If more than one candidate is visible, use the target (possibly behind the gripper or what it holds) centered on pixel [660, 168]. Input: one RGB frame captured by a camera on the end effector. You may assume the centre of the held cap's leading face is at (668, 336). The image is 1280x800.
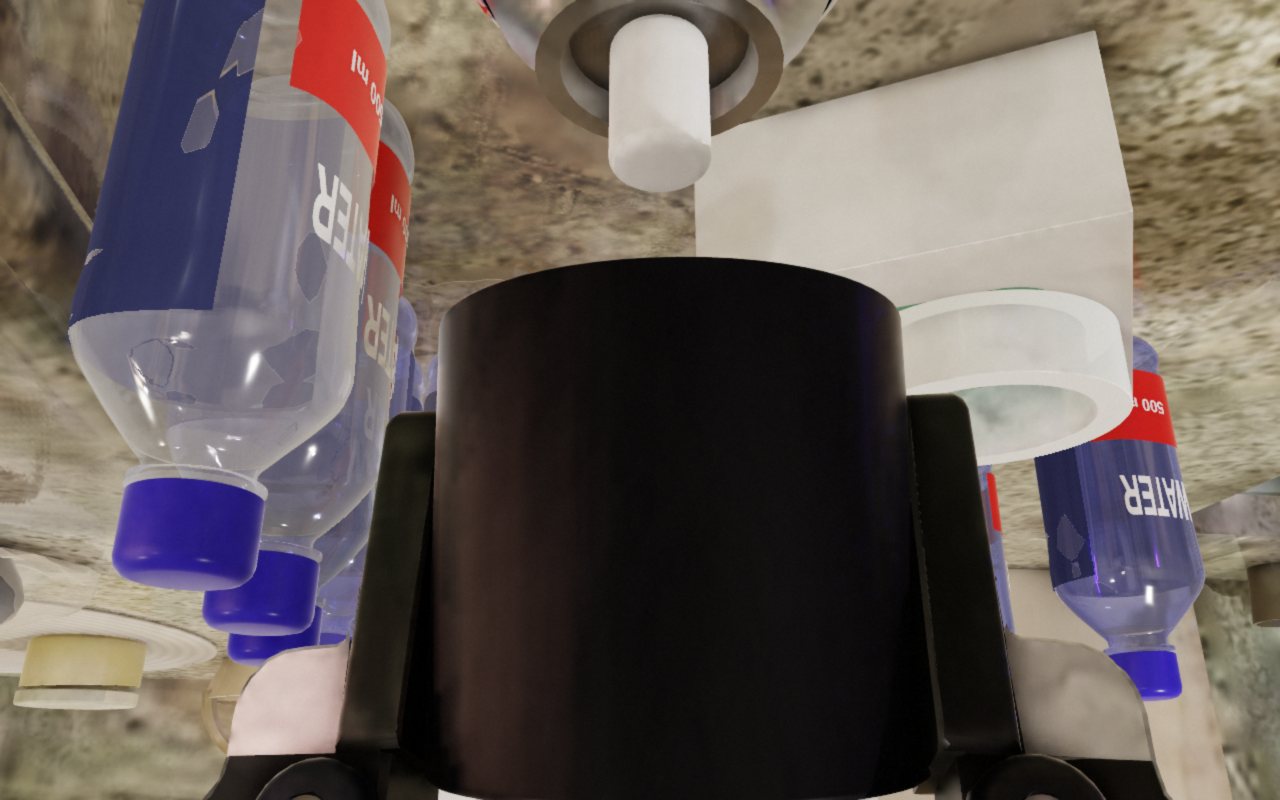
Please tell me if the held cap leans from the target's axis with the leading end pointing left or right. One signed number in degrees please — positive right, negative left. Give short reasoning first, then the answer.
Leading end at (668, 336)
30 mm back along its center line: (674, 605)
If it were straight, that would be at (672, 600)
The difference has a component of 2.3 px right
At about 9.52 px/mm, that's 2.3 / 9.52 = 0.2 mm
Its back end leans asin(0.2 / 30) = 0° that way
Answer: 0
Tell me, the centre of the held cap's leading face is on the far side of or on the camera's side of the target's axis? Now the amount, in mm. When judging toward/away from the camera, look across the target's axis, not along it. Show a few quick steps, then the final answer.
Leading end at (668, 336), target at (660, 168)
Gap along the axis ≈ 19.1 mm
Pushed straight on, it lands at (667, 193)
Its miss has a component of 25.5 px away from the camera
Scale that way ≈ 4.82 px/mm
Offset = 25.5 / 4.82 = 5.3 mm
Answer: Far side, 5.3 mm
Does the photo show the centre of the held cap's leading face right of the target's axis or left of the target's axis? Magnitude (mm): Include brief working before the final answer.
Leading end at (668, 336), target at (660, 168)
Gap along the axis ≈ 19.1 mm
Pushed straight on, it lands at (667, 193)
Its miss has a component of 6.6 px right
Scale that way ≈ 8.45 px/mm
Offset = 6.6 / 8.45 = 0.8 mm
Answer: Right, 0.8 mm
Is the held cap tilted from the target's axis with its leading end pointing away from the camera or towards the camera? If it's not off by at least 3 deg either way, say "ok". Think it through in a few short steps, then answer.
If it were straight, the held cap would be seen about 65° from end-on
It's seen about 73° from end-on
Its back end leans 73 - 65 = 8° away from the camera, so its leading end points towards the camera
Answer: Towards
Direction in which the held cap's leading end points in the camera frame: [-0.01, -0.97, 0.23]
